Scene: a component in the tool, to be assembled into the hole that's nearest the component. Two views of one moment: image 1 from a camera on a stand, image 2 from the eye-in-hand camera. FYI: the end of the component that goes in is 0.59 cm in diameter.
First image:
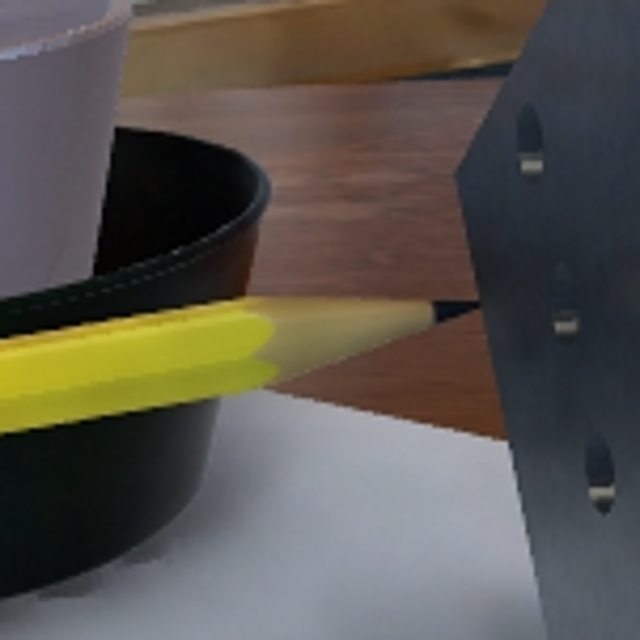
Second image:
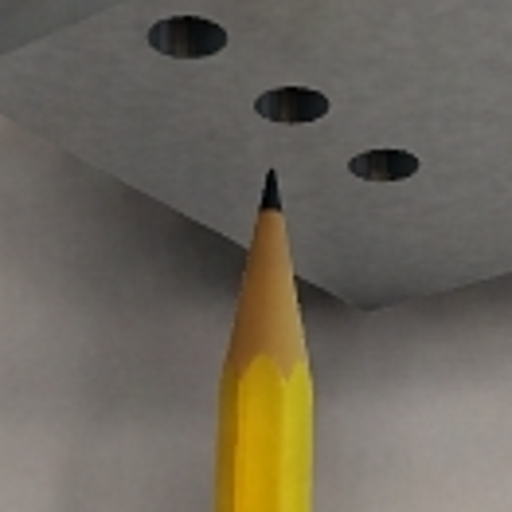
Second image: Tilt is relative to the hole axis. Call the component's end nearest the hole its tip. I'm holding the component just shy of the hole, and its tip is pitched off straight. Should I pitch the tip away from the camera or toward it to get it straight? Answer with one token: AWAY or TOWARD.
AWAY
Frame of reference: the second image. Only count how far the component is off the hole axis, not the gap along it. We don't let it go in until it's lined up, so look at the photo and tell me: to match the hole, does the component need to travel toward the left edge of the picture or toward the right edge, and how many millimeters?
Toward the right edge, 1.8 mm
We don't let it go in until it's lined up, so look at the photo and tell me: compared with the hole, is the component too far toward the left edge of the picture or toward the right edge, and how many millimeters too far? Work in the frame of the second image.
Toward the left edge, 1.8 mm
